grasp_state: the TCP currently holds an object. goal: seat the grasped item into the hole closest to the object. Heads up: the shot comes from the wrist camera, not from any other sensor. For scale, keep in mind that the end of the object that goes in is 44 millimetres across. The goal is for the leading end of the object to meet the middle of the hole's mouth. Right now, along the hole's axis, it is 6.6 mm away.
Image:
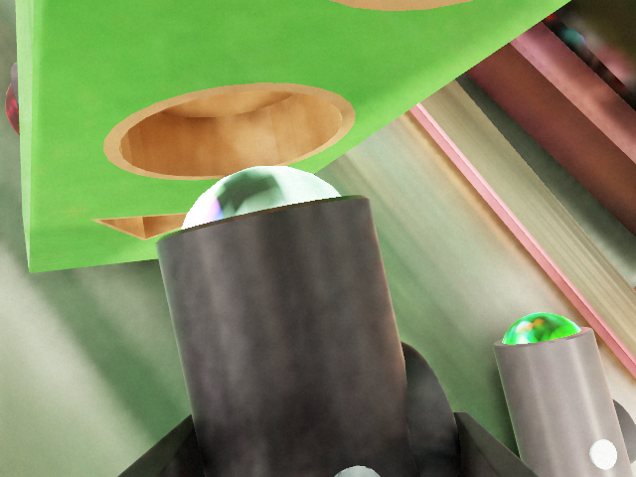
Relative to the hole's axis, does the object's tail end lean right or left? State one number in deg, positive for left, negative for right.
-2
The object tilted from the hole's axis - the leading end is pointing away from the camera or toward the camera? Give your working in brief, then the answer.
If it were straight, the object would be seen about 73° from end-on
It's seen about 80° from end-on
Its tail end leans 80 - 73 = 7° away from the camera, so its leading end points toward the camera
Answer: toward
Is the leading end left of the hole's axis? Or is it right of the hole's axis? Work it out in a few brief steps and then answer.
Leading end at (253, 169), hole at (235, 141)
Gap along the axis ≈ 6.6 mm
Pushed straight in, it lands at (247, 139)
Its miss has a component of 12.7 px right
Scale that way ≈ 4.83 px/mm
Offset = 12.7 / 4.83 = 2.6 mm
Answer: right
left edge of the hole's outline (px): (123, 158)
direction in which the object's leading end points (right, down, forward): [-0.21, -0.98, 0.01]
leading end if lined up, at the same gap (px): (240, 171)
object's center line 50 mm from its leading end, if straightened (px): (298, 416)
